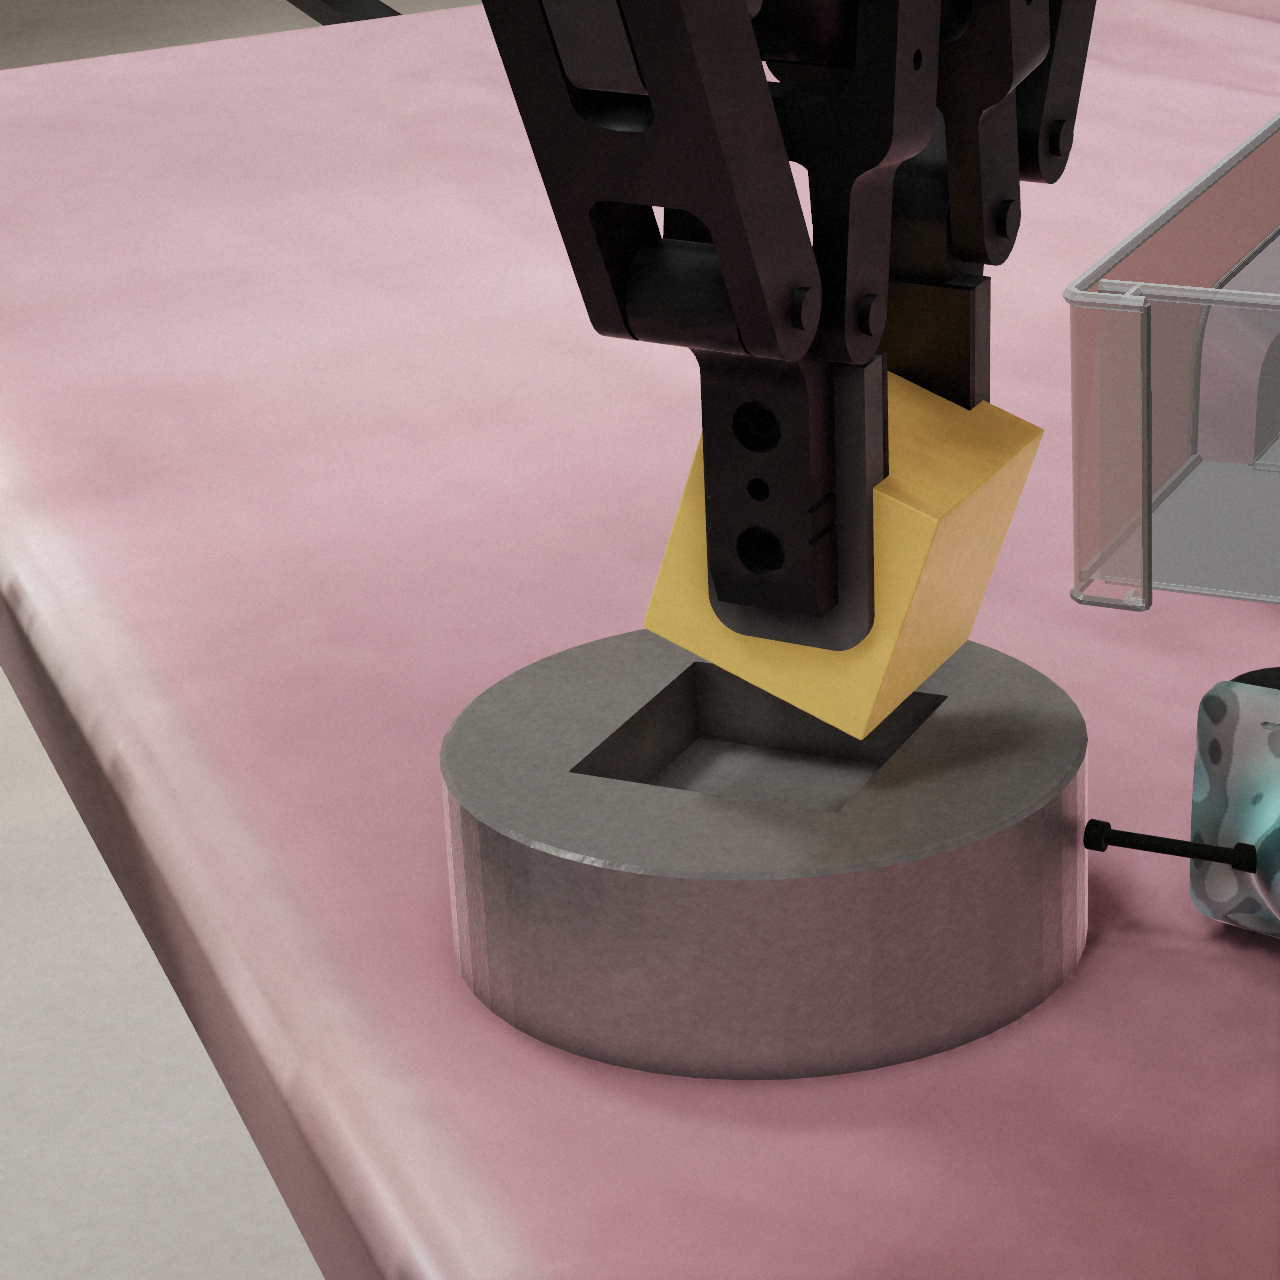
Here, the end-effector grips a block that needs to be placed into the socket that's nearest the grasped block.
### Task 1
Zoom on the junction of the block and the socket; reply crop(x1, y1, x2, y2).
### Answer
crop(410, 230, 1130, 950)
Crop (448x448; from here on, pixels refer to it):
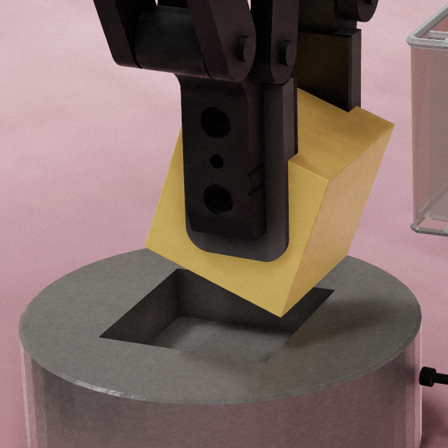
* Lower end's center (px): (247, 251)
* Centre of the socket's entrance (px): (219, 313)
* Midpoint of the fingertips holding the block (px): (274, 190)
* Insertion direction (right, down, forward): [0.05, 0.93, 0.38]
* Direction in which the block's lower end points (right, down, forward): [-0.25, 0.82, 0.52]
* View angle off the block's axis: 60°
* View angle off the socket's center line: 66°
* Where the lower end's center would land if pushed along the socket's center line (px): (249, 317)
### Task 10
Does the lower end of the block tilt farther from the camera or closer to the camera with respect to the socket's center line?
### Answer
Farther
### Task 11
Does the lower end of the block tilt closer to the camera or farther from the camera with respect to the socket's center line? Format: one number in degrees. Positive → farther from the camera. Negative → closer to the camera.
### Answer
10
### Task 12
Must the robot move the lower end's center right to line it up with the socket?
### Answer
No
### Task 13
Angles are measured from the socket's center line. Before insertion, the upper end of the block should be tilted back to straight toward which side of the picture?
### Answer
Left
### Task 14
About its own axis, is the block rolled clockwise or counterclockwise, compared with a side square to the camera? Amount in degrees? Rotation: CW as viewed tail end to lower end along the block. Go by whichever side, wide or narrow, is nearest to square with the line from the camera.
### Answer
17° clockwise
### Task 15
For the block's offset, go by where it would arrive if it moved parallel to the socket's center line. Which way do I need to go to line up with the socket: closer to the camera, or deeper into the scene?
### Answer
Deeper into the scene.
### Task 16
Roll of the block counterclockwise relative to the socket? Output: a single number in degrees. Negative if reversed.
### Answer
-2
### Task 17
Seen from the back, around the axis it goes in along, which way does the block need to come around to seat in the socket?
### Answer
Counterclockwise
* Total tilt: 20°
